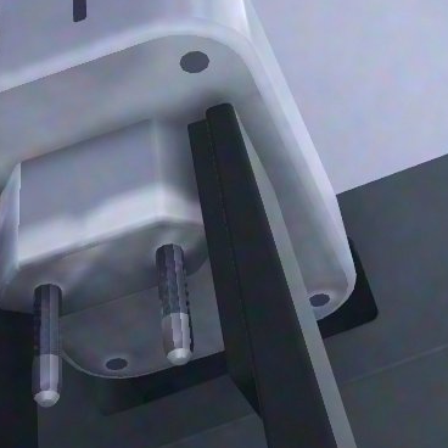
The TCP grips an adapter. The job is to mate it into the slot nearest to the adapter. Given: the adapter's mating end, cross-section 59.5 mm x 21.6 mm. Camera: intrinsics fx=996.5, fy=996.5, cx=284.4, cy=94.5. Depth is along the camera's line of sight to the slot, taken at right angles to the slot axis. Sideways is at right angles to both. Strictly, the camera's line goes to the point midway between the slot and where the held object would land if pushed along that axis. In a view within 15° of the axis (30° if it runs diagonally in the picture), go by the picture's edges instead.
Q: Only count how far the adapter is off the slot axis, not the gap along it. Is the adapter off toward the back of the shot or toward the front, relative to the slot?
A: Toward the back
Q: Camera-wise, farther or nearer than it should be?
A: Farther
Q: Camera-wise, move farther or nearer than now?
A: Nearer
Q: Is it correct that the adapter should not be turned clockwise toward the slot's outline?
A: Yes
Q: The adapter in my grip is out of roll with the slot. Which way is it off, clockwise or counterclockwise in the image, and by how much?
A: Clockwise, by 4°.
